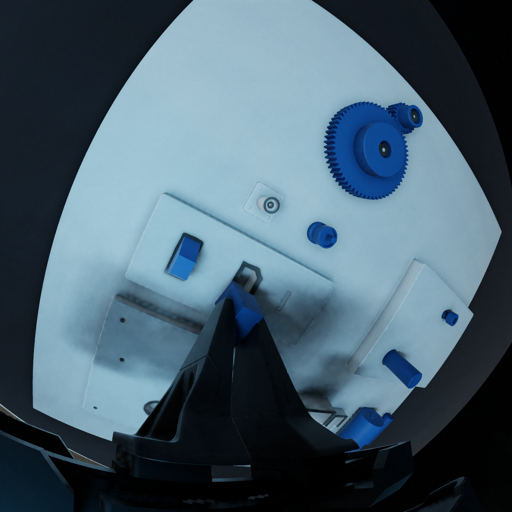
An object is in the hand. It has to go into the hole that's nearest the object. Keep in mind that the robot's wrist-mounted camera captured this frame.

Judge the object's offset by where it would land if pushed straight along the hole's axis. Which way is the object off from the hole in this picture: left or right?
left

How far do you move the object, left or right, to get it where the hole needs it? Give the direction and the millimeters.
10.1 mm right

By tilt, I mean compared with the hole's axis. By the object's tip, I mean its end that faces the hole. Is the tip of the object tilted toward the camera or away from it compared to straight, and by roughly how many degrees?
Toward the camera, 9°

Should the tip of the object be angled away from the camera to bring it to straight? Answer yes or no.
yes
